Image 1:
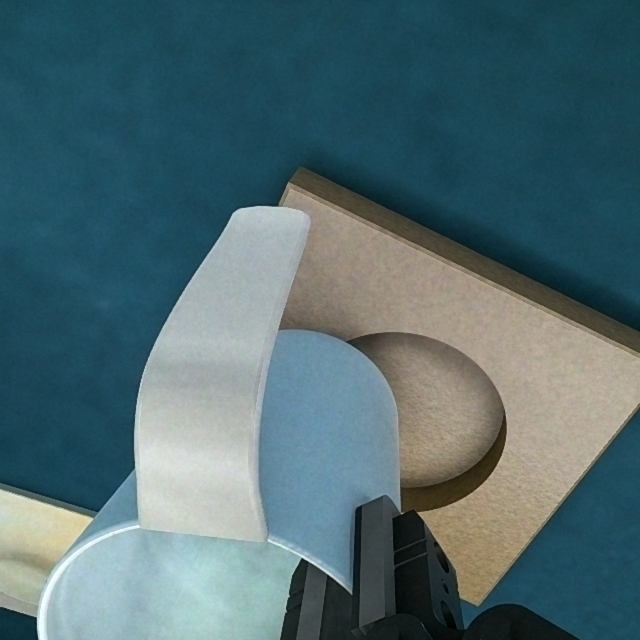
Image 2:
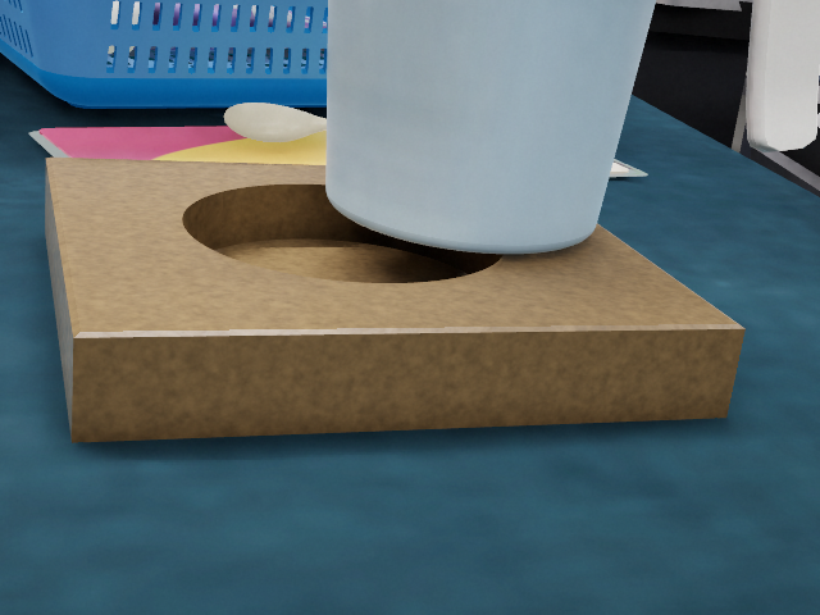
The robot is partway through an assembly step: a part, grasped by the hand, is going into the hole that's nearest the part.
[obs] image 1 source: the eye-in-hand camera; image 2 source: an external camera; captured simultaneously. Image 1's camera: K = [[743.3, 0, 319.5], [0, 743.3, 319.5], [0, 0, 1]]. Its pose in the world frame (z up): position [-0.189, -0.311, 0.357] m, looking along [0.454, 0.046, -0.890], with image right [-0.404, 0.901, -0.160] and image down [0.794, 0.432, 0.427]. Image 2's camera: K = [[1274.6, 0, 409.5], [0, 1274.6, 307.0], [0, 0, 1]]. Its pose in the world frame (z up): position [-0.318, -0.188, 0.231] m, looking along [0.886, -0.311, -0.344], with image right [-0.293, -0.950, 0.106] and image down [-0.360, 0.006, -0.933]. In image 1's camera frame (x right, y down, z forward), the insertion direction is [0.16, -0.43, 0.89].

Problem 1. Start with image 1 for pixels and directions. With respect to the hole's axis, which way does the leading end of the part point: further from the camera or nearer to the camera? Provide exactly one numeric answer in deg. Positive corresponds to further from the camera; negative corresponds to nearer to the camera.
+1
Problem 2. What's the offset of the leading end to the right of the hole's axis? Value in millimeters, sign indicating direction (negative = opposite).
-31
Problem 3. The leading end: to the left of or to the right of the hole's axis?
left
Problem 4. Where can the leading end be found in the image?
(303, 412)
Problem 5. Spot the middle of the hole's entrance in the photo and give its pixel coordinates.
(397, 427)
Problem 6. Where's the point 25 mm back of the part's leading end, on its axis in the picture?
(288, 455)
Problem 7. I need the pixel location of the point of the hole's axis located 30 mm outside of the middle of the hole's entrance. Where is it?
(390, 484)
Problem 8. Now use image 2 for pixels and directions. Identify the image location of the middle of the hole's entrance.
(345, 228)
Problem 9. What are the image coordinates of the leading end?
(459, 212)
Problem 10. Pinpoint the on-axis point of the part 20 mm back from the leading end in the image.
(471, 128)
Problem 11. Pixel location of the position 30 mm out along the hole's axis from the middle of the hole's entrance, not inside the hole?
(357, 93)
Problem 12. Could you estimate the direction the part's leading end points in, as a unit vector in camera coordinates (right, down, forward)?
[-0.12, 0.93, 0.35]
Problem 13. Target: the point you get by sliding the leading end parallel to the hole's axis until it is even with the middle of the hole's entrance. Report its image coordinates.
(459, 217)
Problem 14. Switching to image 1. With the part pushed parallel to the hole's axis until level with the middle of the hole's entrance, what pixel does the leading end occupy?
(304, 410)
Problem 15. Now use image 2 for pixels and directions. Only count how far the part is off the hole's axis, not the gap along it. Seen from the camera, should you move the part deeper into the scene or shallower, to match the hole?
Shallower
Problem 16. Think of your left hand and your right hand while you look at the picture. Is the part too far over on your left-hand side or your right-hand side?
It's too far over on the right-hand side.
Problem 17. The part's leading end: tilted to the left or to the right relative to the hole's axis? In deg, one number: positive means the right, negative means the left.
-1
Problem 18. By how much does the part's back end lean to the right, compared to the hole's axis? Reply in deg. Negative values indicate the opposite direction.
+1
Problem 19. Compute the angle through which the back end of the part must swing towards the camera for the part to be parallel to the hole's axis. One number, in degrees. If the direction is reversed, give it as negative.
-1
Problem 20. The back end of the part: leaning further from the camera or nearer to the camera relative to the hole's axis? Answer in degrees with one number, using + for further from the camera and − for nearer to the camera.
-1
